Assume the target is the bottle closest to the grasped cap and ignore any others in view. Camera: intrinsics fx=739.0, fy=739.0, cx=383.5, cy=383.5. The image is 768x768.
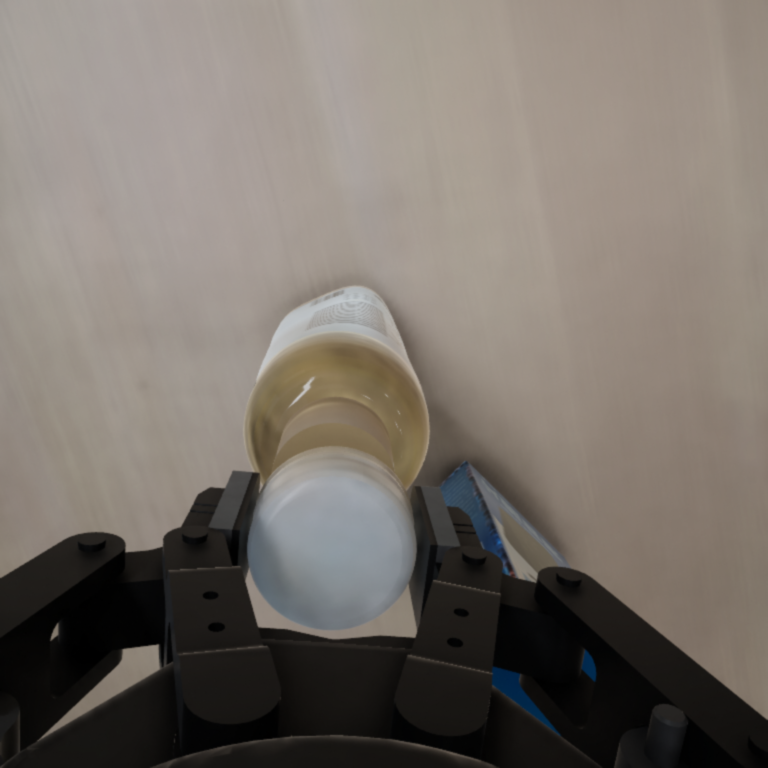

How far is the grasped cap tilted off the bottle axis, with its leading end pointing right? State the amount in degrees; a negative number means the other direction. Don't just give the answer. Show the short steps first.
Leading end at [333, 523]
20 mm back along its center line: [332, 554]
If it were straight, that would be at [331, 561]
The difference has a component of 0.8 px right
At about 4.33 px/mm, that's 0.8 / 4.33 = 0.2 mm
Its rear end leans asin(0.2 / 20) = 1° that way, so its leading end points left
=> -1
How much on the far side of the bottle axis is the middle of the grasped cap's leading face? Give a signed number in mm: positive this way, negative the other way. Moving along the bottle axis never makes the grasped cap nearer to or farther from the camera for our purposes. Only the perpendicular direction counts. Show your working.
Leading end at [333, 523], bottle at [333, 482]
Gap along the axis ≈ 19.5 mm
Pushed straight on, it lands at [335, 492]
Its miss has a component of 10.4 px away from the camera
Scale that way ≈ 3.29 px/mm
Offset = 10.4 / 3.29 = 3.2 mm
=> 3.2
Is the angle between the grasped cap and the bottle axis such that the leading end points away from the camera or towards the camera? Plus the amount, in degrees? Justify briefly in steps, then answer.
Leading end at [333, 523]
20 mm back along its center line: [332, 554]
If it were straight, that would be at [331, 561]
The difference has a component of 7.1 px towards the camera
At about 3.91 px/mm, that's 7.1 / 3.91 = 1.8 mm
Its rear end leans asin(1.8 / 20) = 5° that way, so its leading end points away from the camera
=> 5 degrees away
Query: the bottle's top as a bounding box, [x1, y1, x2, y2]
[270, 422, 395, 539]
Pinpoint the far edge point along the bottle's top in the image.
[329, 539]
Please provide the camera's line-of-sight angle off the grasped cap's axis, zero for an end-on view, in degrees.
21
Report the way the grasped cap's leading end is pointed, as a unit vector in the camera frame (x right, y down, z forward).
[-0.05, -0.17, 0.98]
